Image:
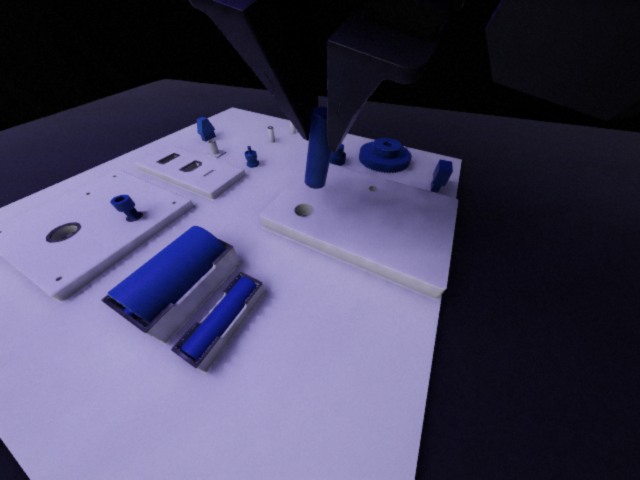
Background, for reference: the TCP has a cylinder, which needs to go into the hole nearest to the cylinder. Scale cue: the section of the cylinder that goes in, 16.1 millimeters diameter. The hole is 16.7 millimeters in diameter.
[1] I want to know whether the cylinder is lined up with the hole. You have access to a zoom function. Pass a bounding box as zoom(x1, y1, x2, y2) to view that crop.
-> zoom(240, 110, 410, 280)
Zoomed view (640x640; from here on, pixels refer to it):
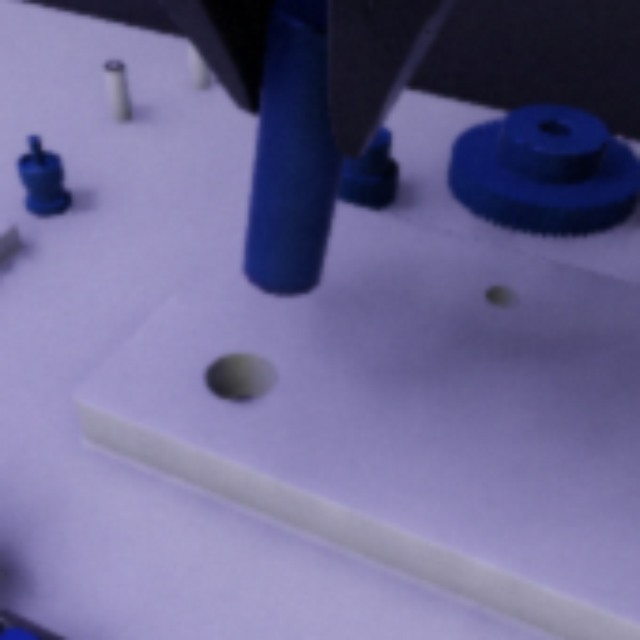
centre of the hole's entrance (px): (241, 376)
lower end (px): (281, 272)
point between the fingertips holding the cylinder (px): (301, 119)
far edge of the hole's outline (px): (241, 352)
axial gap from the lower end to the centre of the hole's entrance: 28.4 mm
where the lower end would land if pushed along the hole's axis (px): (282, 378)

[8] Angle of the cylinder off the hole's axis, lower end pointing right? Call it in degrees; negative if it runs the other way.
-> -8

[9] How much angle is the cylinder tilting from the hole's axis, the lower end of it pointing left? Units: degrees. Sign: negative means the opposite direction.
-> 8

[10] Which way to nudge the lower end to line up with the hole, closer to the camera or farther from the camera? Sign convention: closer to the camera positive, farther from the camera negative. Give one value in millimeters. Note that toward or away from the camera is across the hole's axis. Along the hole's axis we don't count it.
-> -1.2

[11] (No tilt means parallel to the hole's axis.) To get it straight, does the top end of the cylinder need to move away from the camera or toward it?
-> Away

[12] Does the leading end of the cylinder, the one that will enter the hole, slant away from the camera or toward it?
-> away

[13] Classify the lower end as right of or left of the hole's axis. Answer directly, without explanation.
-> right

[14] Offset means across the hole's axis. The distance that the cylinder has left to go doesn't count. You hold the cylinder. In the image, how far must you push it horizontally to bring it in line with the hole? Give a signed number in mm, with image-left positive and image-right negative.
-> +9.3 mm
